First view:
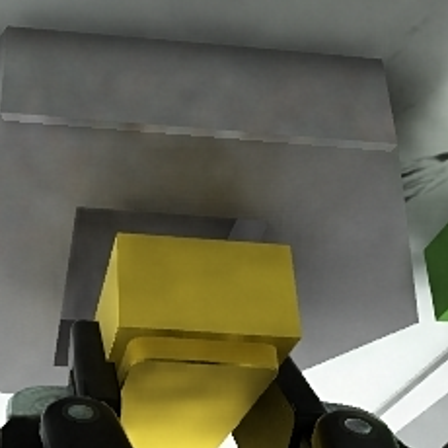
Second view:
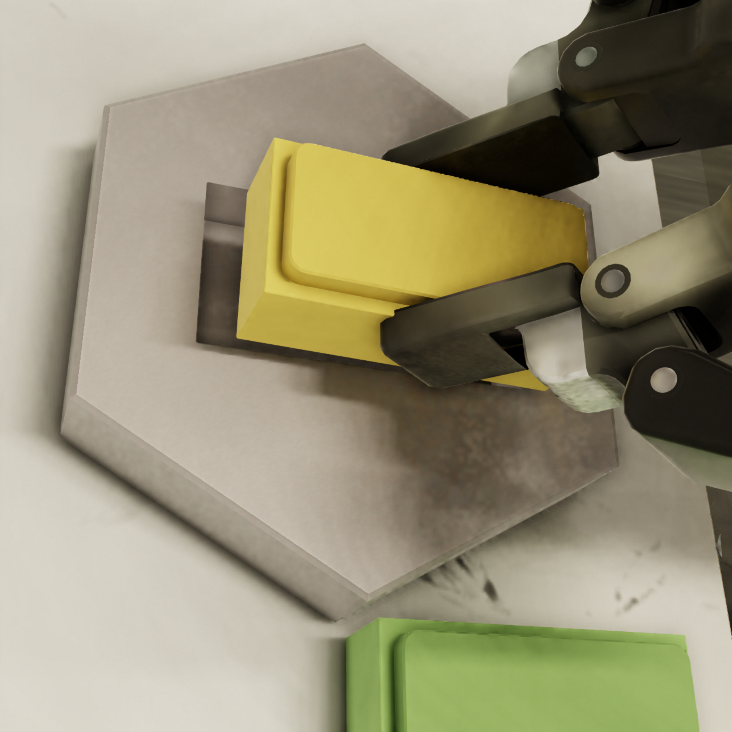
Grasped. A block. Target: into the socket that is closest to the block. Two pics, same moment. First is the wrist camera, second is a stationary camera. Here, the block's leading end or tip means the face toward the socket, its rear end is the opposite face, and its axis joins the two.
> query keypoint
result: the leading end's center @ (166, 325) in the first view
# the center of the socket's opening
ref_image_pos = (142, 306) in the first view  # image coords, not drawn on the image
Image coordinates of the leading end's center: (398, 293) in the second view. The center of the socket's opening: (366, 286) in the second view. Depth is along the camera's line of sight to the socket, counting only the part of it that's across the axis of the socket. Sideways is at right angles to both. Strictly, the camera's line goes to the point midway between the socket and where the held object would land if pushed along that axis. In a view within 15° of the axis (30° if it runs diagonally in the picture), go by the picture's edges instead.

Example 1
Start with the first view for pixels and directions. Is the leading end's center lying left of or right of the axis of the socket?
Right
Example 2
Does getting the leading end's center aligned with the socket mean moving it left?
Yes
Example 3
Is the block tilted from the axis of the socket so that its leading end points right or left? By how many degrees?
Left, 1°
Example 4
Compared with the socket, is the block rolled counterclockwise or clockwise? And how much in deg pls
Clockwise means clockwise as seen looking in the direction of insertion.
Clockwise, 1°
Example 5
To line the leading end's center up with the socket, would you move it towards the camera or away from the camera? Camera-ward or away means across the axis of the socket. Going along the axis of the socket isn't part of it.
Away
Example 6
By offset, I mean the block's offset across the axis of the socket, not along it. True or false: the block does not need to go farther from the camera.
False
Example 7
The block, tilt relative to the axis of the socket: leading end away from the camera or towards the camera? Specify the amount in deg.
Away, 1°
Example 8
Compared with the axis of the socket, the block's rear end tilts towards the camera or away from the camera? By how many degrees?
Towards, 1°
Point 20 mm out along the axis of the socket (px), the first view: (143, 386)
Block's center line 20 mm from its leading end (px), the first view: (169, 410)
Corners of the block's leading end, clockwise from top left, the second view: (246, 192), (537, 254), (545, 391), (235, 338)
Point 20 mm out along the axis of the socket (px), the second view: (401, 237)
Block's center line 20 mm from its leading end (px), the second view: (439, 244)
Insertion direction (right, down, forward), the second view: [-0.33, 0.40, 0.85]
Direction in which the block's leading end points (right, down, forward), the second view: [-0.35, 0.39, 0.86]
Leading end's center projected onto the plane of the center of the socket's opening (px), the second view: (386, 309)
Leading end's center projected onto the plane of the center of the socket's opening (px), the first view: (165, 298)
